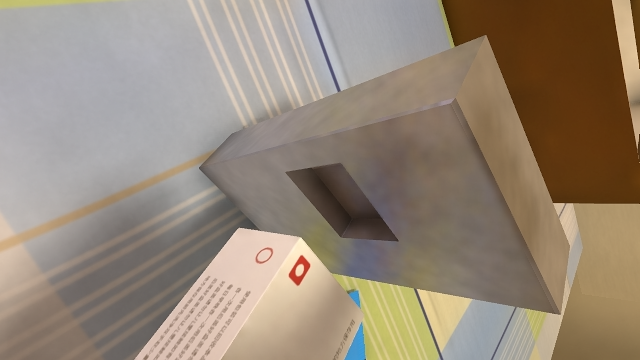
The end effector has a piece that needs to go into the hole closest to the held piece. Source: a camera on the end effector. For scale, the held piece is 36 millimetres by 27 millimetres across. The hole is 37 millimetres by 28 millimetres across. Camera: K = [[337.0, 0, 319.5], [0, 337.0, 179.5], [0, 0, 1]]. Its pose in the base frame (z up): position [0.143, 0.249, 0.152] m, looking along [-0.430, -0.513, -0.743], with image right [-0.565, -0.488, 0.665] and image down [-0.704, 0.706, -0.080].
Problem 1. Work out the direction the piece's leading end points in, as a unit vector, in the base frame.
[-0.01, -1.00, -0.01]
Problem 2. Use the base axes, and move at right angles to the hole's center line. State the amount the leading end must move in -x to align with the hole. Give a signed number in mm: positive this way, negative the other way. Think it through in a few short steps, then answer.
Move right ≈ -0.1 mm, along [-0.81, 0.00, 0.59]
Move away from the camera ≈ 5.2 mm, along [-0.59, 0.00, -0.81]
x: -0.1 × -0.81 + 5.2 × -0.59 = -3.0 mm
Answer: +3.0
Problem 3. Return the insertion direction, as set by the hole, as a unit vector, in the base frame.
[0.00, -1.00, 0.00]
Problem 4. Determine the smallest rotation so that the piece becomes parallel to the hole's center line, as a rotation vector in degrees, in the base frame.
[0, 0, 0]
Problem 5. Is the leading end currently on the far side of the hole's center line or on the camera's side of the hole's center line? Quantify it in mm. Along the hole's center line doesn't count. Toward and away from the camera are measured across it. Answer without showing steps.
Camera's side, 5.2 mm
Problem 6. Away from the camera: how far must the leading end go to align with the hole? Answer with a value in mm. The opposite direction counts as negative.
+5.2
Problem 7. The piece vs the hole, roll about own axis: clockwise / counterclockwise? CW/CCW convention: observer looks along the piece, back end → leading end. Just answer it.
Clockwise
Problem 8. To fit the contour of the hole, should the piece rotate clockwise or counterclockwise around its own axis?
Counterclockwise
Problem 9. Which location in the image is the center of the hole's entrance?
(340, 206)
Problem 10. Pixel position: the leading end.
(301, 270)
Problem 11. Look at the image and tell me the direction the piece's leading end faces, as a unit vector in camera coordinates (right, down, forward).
[0.49, -0.70, 0.52]
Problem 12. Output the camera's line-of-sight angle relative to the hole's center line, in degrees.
61 degrees
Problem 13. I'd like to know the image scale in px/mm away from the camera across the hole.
1.4
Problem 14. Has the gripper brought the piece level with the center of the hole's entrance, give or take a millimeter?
No
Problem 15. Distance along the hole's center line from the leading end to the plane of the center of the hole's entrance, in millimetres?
27.9 mm
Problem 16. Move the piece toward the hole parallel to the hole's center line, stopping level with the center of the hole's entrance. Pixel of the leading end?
(345, 199)
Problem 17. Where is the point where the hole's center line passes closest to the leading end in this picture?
(299, 274)
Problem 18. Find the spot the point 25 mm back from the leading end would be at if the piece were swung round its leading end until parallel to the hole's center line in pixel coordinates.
(250, 353)
